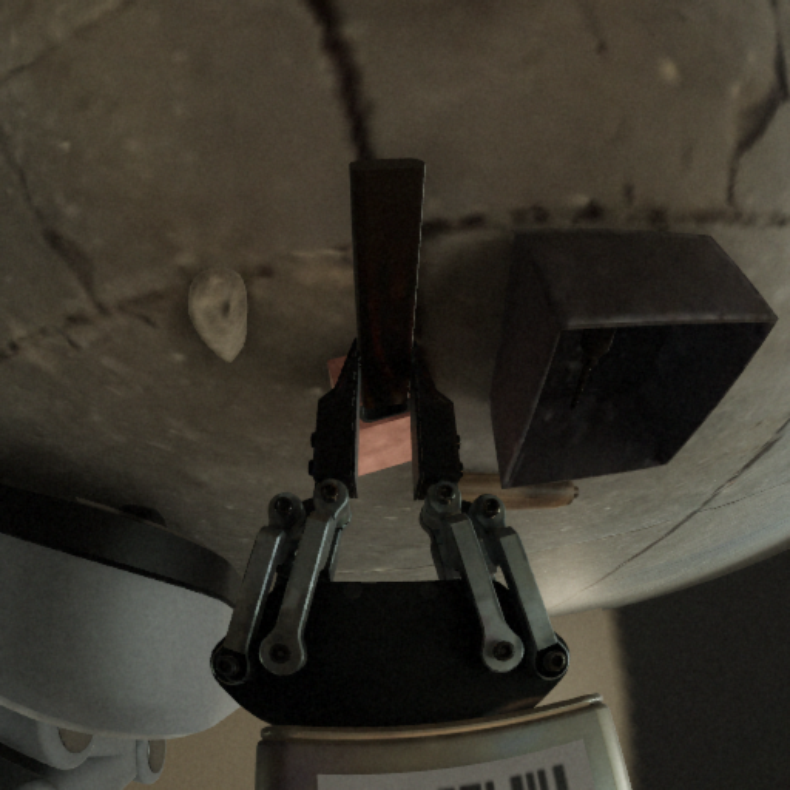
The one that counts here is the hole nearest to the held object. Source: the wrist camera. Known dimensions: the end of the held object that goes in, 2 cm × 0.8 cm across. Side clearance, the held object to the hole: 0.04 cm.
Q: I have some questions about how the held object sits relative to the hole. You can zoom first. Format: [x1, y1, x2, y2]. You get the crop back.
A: [270, 250, 510, 490]
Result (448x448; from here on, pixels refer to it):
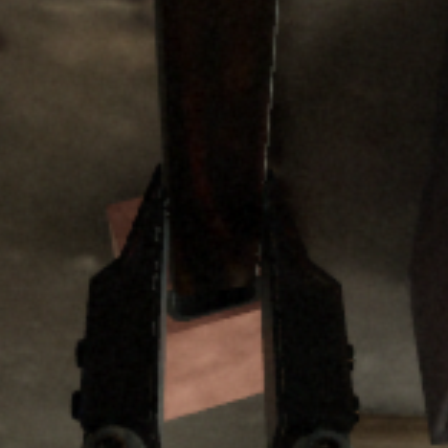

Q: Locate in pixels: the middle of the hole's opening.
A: (214, 294)

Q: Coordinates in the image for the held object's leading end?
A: (213, 277)

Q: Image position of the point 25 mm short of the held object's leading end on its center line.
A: (214, 202)

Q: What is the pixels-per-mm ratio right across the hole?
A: 4.1

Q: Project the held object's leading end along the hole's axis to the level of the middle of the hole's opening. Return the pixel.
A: (214, 309)

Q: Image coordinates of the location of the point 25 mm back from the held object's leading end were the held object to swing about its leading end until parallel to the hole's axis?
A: (212, 204)

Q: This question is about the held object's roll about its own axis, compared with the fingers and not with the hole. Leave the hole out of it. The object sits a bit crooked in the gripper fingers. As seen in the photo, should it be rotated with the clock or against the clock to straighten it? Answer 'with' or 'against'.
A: with

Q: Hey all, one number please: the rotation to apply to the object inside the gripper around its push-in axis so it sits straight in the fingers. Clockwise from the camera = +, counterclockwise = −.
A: 11.4°

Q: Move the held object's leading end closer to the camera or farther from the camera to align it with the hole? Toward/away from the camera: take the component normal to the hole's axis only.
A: farther

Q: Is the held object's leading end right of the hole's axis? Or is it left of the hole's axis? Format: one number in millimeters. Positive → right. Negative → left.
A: -0.2

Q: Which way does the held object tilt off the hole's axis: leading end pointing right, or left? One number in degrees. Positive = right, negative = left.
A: -0.8

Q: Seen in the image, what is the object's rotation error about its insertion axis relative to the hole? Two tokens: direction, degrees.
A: clockwise 6.2

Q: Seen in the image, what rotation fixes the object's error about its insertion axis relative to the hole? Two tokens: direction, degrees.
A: anticlockwise 6.2

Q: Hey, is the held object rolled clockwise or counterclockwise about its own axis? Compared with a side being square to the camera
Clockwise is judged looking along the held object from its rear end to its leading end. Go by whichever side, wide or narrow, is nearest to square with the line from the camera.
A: counterclockwise
